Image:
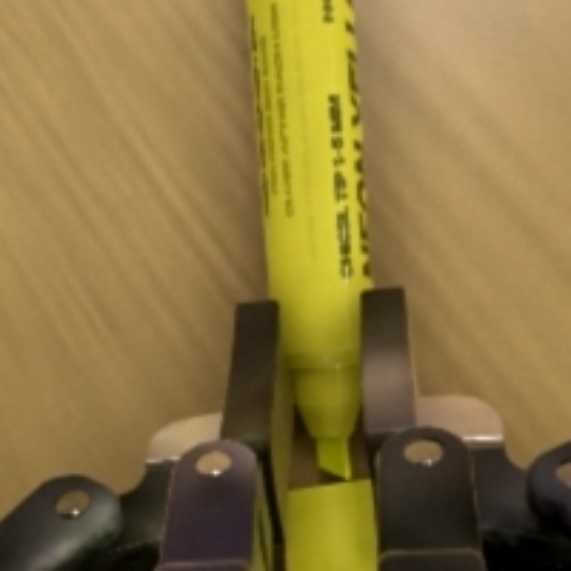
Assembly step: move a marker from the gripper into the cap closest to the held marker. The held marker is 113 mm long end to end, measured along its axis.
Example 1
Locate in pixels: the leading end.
(340,478)
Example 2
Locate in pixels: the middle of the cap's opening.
(326,485)
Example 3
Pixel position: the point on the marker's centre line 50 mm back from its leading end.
(318,179)
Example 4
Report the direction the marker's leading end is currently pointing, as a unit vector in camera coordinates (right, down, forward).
[0.09, 0.99, 0.11]
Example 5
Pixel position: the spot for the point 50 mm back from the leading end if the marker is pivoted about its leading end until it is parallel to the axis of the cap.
(293,192)
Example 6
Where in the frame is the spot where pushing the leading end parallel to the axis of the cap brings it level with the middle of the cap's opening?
(341,484)
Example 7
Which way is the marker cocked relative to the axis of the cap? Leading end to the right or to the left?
Left
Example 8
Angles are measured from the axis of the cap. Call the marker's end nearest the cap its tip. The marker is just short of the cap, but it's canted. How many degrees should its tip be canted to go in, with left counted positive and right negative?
-5°
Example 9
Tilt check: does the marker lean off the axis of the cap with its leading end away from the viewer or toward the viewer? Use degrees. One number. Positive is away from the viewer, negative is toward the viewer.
12
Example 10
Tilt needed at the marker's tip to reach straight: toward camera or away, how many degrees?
Toward, 12°
